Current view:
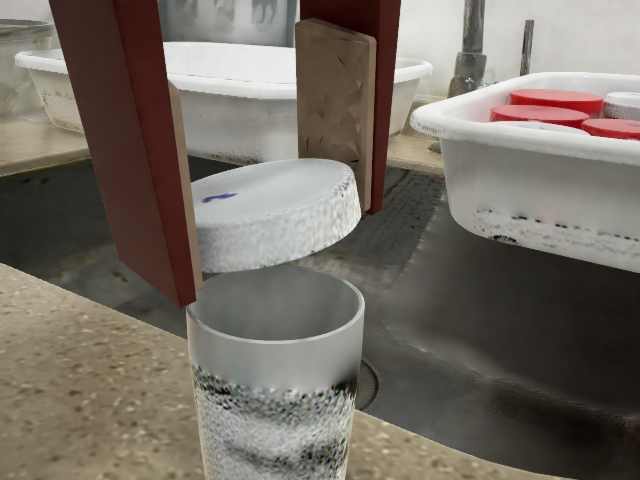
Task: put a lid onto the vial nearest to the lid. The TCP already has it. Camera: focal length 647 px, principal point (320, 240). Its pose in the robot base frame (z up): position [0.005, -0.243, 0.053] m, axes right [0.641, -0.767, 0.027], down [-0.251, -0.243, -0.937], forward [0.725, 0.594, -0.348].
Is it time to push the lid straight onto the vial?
No. Tilt the lid's tail end 12° to the right, pivoting on its bottom. Shift the lid 2.8 mm to the right and 3.1 mm toward the viewer. Then slide it straight on.
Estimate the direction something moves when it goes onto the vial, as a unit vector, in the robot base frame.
[0.00, 0.00, -1.00]
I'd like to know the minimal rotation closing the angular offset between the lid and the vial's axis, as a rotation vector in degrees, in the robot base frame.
[8, 8, 0]
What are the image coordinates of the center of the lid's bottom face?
(263, 230)
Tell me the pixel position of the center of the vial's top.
(276, 298)
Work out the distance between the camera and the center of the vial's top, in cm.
14.3 cm
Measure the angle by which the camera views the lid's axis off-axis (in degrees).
71
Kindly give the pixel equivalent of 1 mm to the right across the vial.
4.6
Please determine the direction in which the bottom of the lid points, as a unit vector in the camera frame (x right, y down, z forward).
[0.17, 0.92, 0.35]
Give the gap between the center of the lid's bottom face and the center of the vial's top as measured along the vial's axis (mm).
14.6
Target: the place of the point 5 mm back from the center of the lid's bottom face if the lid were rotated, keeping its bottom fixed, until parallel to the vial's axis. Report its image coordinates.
(263, 208)
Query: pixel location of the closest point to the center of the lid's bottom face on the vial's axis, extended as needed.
(276, 235)
